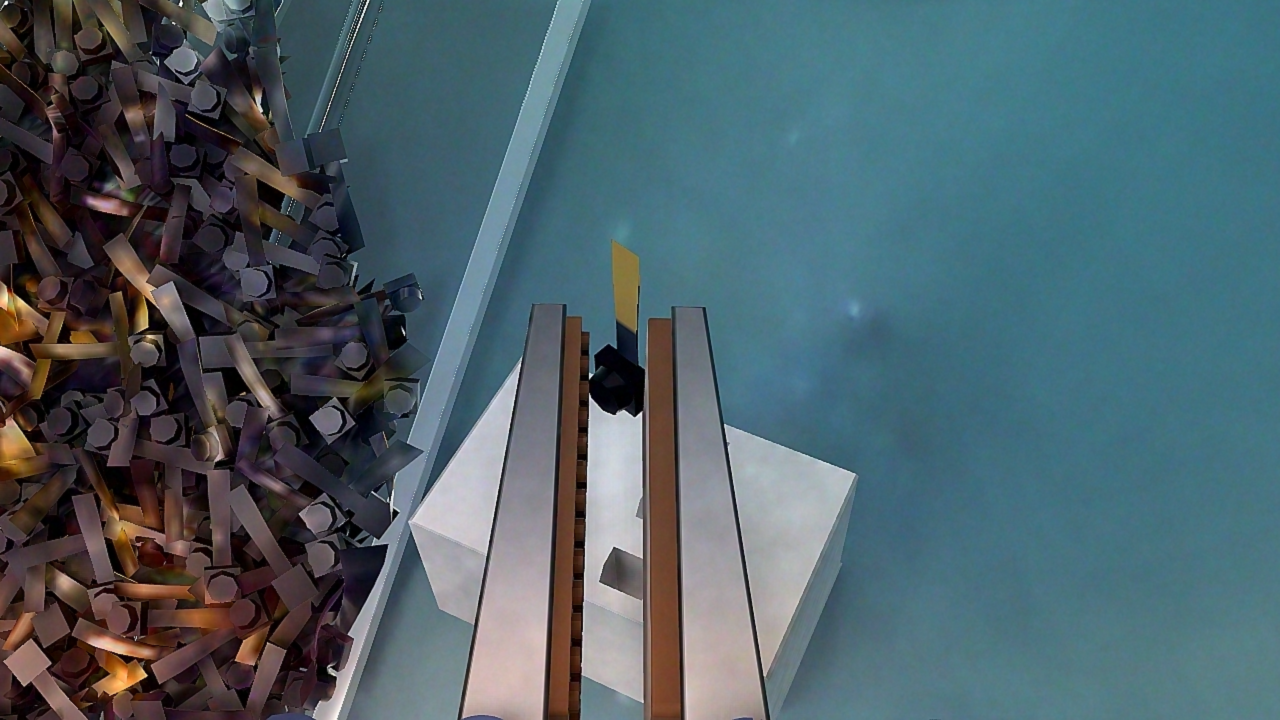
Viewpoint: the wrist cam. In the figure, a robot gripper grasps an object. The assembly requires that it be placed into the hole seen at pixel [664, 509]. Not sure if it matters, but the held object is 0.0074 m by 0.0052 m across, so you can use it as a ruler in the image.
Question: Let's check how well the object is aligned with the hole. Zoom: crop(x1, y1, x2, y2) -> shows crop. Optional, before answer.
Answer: crop(420, 260, 810, 650)
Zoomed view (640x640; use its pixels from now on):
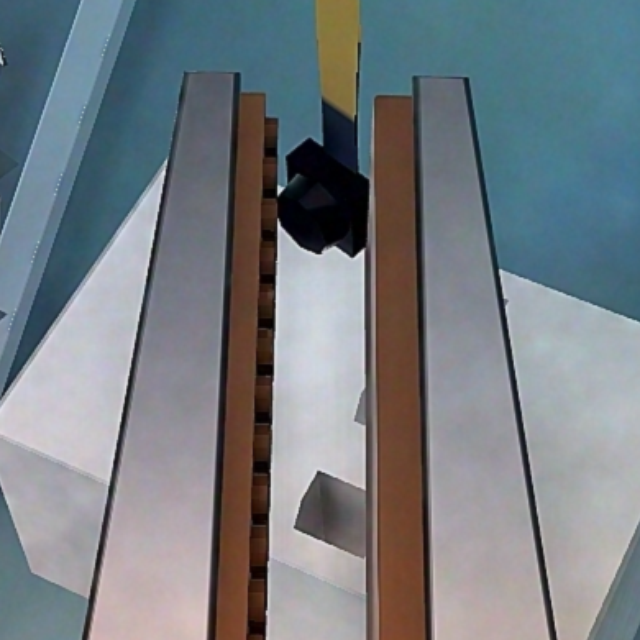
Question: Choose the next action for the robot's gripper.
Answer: Turn the object 17° counterclockwise, as seen from its rear end. Move the object 6.5 mm right and 1.9 mm farther from the camera. Then push it straight in.
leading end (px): x=322, y=233
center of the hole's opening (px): x=402, y=408
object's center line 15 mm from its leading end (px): x=317, y=117
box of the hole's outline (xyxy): [355, 367, 456, 446]
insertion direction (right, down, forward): [0.03, 0.61, 0.79]
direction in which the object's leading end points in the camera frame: [0.01, 0.64, 0.77]
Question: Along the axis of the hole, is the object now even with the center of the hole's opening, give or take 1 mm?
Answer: no
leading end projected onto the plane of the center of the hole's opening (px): x=336, y=428
